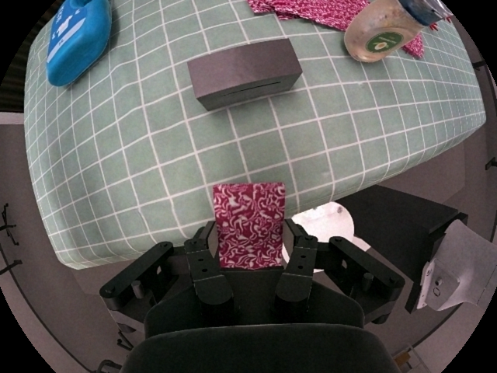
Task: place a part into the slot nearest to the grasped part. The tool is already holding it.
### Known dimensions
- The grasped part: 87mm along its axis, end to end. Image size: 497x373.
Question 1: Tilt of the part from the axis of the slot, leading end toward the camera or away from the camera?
Toward
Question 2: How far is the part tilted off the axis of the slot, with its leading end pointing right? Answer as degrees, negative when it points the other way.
14.3
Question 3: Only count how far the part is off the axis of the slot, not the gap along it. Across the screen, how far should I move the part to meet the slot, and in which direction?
23.3 mm to the right
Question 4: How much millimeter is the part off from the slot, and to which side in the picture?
23.3 mm to the left
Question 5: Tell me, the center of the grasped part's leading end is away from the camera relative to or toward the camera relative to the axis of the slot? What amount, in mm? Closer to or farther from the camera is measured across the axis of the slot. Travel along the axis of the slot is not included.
Unclear from this view: probably between 32.0 mm toward and 20.0 mm toward. I'd look again from closer, or from another side.
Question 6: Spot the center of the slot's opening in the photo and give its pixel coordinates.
(250, 88)
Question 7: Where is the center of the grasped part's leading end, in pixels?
(249, 183)
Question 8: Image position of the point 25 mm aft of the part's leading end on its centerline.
(249, 213)
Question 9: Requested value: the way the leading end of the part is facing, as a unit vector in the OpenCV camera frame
[-0.03, -0.97, -0.25]
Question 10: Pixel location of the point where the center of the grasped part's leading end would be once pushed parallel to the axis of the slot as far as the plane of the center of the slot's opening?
(220, 85)
